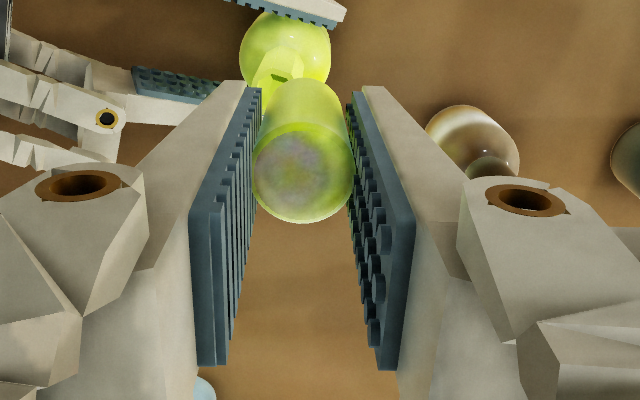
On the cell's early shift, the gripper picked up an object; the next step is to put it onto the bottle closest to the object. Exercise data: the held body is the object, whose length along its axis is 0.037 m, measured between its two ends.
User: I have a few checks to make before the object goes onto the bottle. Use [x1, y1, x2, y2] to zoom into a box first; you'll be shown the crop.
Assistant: [190, 0, 400, 210]
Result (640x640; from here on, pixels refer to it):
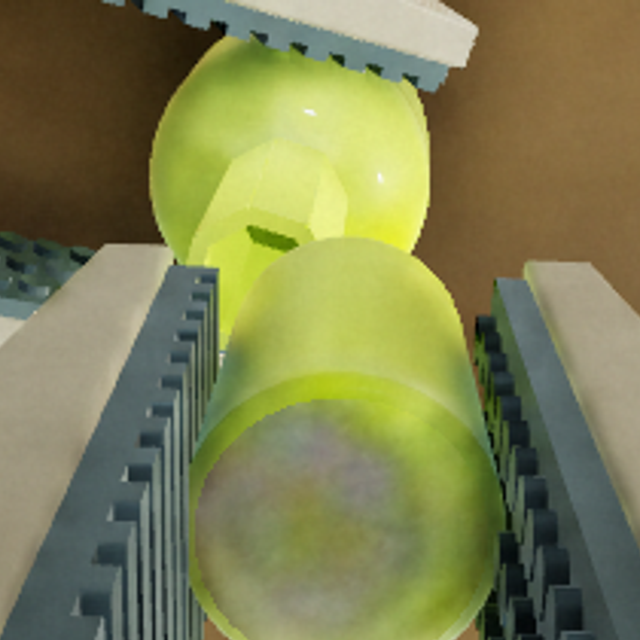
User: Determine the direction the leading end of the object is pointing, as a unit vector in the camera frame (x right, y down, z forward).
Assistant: [-0.02, -0.42, 0.91]
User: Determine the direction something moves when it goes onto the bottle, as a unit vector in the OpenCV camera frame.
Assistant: [0.00, -0.43, 0.90]
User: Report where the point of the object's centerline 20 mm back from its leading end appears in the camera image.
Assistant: (345, 436)
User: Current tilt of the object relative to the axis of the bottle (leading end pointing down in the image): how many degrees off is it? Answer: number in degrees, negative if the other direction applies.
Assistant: +1
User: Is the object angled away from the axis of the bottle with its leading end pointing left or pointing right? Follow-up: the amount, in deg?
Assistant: 1° left
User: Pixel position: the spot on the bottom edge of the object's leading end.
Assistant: (349, 458)
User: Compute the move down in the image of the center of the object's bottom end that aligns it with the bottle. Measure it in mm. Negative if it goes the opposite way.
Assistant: 0
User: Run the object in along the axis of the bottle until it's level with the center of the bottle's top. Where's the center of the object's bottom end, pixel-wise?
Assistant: (352, 291)
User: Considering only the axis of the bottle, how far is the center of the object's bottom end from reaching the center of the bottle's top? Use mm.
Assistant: Unclear when looking along the axis: about 8 to 23 mm. A side view would help.
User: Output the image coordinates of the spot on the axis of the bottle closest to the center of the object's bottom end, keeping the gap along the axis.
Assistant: (240, 342)
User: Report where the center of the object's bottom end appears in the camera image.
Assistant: (348, 348)
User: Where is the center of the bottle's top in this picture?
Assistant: (257, 285)
